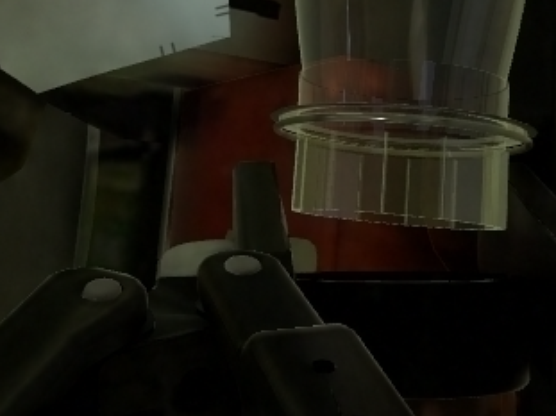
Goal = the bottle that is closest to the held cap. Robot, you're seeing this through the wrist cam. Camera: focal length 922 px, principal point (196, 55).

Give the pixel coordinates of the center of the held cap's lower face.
(394, 275)
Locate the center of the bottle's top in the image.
(394, 219)
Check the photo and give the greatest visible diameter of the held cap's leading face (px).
258
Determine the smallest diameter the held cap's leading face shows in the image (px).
12
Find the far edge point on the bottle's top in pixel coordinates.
(394, 224)
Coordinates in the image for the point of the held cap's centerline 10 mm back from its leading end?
(396, 339)
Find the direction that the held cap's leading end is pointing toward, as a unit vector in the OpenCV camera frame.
[0.00, -0.98, 0.19]
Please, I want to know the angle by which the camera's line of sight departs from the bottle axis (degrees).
87
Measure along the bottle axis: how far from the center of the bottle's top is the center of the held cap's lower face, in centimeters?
0.89 cm
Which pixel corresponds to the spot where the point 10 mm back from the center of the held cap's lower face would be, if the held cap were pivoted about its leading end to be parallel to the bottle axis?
(390, 339)
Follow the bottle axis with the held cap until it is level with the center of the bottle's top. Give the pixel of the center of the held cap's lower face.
(397, 219)
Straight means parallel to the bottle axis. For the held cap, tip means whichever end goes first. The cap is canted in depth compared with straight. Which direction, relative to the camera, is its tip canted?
Toward the camera
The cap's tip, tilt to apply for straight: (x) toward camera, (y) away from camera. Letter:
y
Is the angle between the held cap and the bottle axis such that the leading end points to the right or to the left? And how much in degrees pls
5° left
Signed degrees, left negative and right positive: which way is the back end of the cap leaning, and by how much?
+5°
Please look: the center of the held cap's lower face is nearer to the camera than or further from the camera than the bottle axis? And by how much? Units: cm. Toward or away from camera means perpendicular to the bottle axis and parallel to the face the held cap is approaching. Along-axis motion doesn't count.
Hard to tell from this view: somewhere between 1.80 cm nearer and 0.70 cm further. I'd look again from closer, or from another side.
